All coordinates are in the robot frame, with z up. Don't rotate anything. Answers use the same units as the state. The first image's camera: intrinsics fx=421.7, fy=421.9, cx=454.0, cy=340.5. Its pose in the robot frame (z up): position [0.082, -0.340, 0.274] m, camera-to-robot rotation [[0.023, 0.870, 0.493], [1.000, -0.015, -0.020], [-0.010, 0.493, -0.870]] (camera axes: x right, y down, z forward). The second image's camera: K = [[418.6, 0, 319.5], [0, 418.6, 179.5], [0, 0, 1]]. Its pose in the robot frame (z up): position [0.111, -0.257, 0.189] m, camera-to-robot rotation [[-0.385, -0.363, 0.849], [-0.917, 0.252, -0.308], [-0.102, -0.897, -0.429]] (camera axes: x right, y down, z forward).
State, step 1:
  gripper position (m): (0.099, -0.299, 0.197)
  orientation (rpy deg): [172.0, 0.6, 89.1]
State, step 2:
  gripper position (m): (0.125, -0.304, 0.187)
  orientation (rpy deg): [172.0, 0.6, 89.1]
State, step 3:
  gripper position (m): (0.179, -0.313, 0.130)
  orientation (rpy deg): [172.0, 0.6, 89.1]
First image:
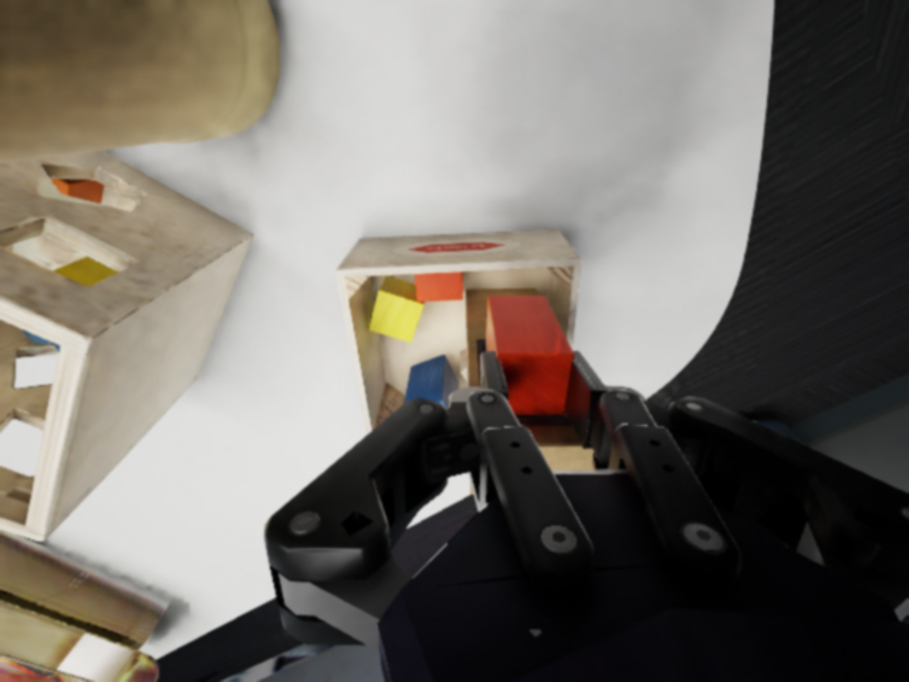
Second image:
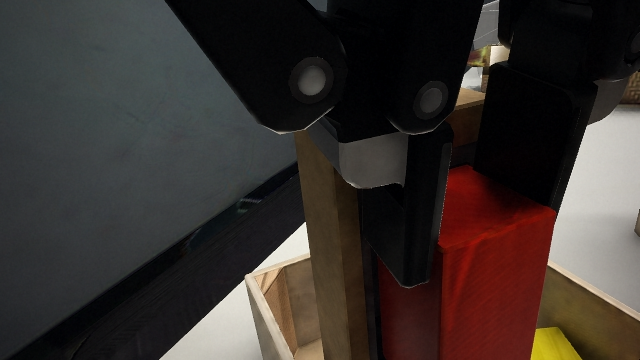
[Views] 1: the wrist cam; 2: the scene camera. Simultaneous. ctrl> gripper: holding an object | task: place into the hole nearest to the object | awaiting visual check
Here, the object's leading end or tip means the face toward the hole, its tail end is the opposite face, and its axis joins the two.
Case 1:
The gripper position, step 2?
(0.125, -0.304, 0.187)
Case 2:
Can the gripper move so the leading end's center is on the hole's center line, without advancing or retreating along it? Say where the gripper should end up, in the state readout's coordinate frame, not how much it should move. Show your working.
Now at (0.179, -0.313, 0.130)
Move by (0.000, 0.000, -0.002)
x: 0.179 + 0.000 = 0.179
y: -0.313 + 0.000 = -0.313
z: 0.130 - 0.002 = 0.128
Answer: (0.179, -0.313, 0.128)
